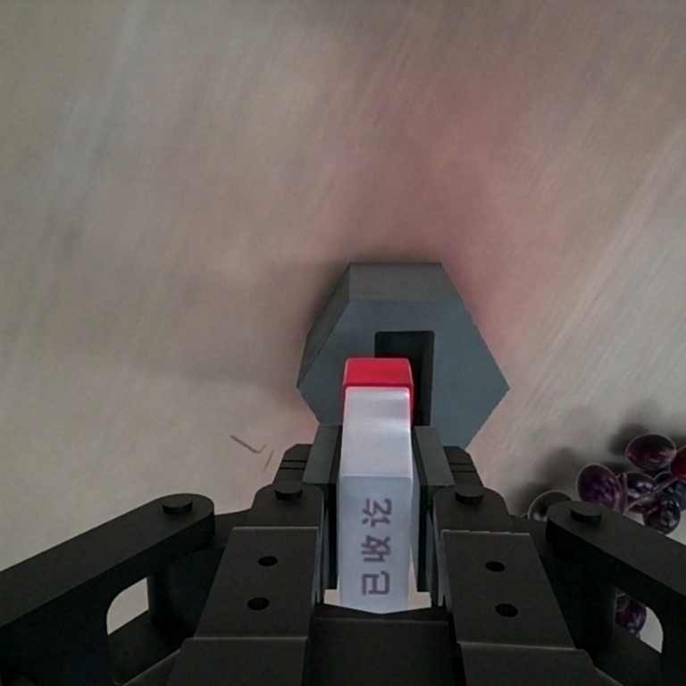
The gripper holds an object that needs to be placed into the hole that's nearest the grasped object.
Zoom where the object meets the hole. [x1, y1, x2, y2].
[140, 306, 520, 686]
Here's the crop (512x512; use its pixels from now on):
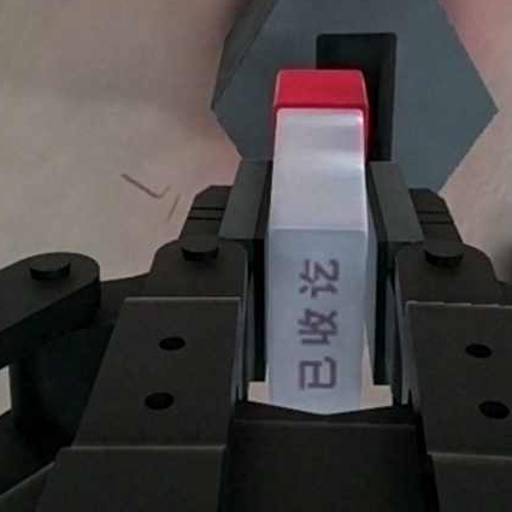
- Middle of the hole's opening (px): (354, 110)
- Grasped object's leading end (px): (318, 154)
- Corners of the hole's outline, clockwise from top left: (316, 32), (397, 32), (390, 184), (314, 184)
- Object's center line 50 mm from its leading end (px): (318, 281)
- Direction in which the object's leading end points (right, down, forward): [0.05, -0.28, 0.96]
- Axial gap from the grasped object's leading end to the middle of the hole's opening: 22.9 mm
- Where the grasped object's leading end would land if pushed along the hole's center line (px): (314, 110)
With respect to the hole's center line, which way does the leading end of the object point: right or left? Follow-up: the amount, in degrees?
Right, 1 degree
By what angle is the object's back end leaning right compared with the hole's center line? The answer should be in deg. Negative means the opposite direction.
-1
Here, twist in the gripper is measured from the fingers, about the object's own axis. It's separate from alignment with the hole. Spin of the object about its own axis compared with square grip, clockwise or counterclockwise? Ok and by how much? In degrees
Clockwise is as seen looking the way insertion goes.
Clockwise, 1 degree
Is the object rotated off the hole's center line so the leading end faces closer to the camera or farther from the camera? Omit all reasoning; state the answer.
Farther
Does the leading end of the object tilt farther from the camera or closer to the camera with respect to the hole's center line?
Farther
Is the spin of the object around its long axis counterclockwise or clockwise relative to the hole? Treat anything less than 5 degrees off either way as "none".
none
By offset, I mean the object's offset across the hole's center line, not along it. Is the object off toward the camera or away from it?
toward
